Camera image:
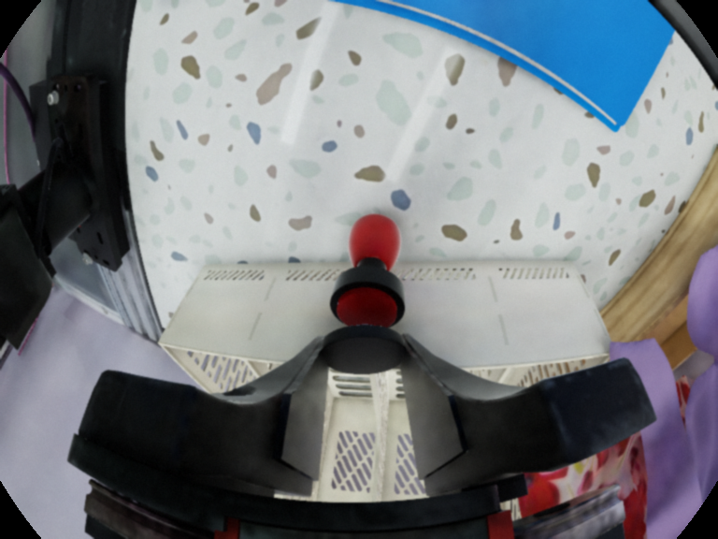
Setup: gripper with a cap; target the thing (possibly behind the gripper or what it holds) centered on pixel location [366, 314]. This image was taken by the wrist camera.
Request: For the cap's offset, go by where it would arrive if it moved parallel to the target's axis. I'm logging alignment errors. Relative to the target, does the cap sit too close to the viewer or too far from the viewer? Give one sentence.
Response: It sits too far from the viewer.
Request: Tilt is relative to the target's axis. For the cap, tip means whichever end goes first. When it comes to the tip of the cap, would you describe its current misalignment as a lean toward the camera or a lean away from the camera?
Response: Toward
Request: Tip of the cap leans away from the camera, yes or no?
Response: No
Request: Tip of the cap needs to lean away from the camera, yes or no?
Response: Yes
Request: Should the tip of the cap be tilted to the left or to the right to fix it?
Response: The tip should be tilted to the right.
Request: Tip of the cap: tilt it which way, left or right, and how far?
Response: 7° to the right
